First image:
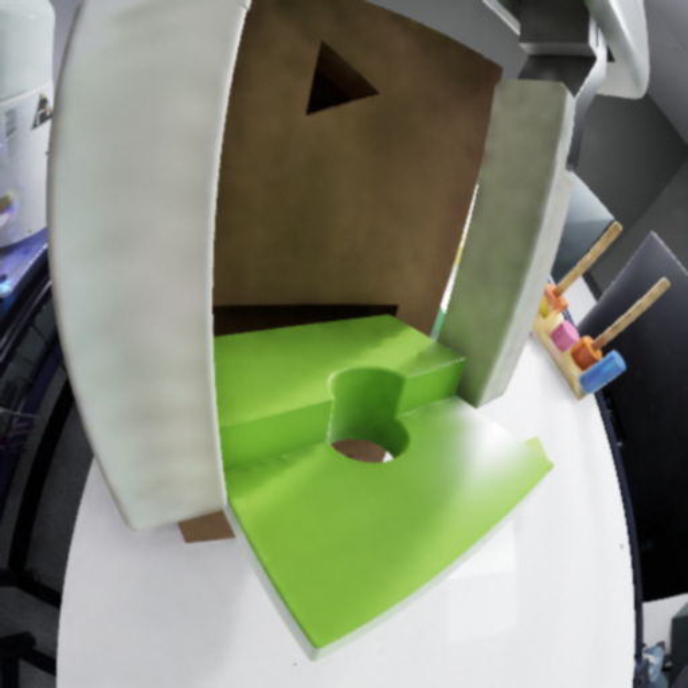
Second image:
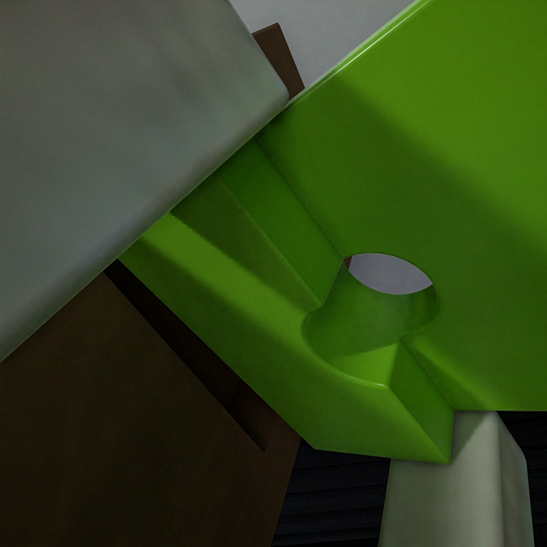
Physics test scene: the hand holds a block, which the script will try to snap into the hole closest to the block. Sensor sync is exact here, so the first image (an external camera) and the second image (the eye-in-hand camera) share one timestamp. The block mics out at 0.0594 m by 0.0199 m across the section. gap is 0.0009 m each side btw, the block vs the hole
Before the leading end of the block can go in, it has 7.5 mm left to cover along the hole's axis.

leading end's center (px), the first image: [295, 360]
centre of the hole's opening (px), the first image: [293, 340]
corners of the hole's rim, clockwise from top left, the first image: [177, 306], [398, 304], [381, 365], [183, 379]
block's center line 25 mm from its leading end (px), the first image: [351, 416]
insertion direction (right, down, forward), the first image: [-0.37, -0.53, 0.76]
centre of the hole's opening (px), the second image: [216, 330]
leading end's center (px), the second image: [249, 326]
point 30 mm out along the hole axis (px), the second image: [348, 316]
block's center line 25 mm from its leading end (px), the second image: [350, 304]
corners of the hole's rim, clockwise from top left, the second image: [81, 246], [159, 182], [291, 376], [264, 453]
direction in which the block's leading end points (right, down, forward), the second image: [-0.69, 0.25, 0.68]
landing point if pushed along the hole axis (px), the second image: [222, 329]
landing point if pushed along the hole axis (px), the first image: [288, 345]
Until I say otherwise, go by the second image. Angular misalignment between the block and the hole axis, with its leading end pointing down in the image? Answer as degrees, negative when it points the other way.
+4
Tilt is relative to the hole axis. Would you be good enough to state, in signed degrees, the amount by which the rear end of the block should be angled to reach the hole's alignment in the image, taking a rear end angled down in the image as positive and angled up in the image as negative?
+4°
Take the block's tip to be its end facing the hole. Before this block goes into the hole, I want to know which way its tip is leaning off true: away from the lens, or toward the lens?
Away from the lens
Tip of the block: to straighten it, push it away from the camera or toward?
Toward
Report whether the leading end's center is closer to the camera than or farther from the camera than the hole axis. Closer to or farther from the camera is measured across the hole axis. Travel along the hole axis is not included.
farther
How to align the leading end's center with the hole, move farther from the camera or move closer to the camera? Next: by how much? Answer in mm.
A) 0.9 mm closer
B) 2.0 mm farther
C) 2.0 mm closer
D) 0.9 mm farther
C
